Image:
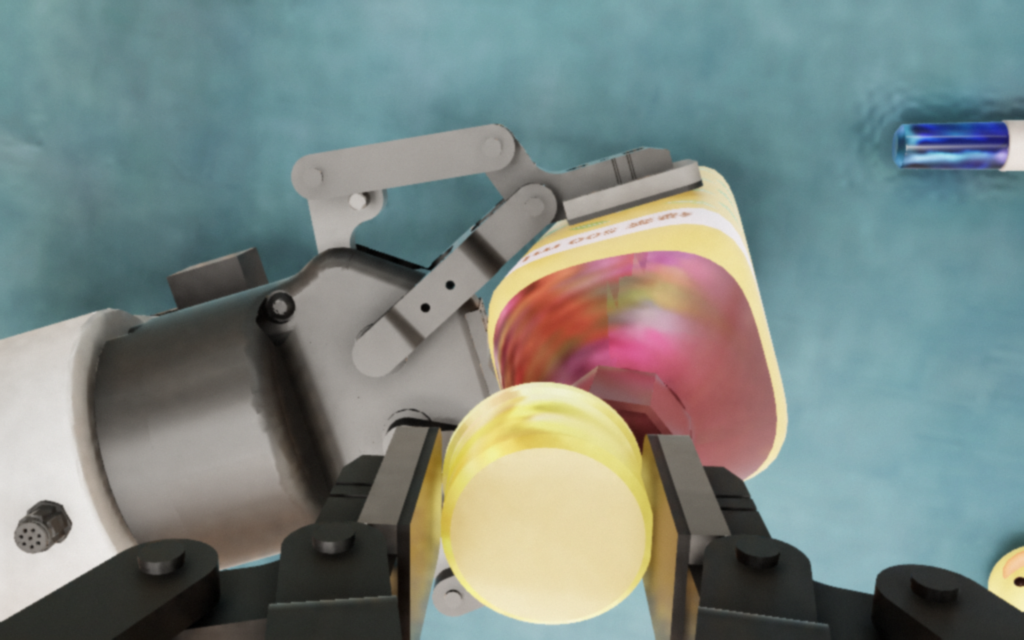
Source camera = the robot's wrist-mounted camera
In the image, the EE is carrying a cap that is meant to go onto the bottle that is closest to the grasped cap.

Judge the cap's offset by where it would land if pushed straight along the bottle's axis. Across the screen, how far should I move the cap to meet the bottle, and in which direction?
10.5 mm to the right
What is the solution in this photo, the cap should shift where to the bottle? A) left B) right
B
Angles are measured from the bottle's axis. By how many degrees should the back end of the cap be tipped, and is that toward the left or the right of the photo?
9°, toward the left.
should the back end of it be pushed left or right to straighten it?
left
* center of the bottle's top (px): (609, 471)
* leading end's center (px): (543, 474)
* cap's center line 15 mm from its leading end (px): (543, 513)
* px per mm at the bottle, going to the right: 5.9
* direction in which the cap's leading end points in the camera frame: [0.02, -0.25, 0.97]
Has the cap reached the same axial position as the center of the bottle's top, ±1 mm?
no
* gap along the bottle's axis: 6.4 mm
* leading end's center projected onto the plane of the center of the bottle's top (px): (548, 459)
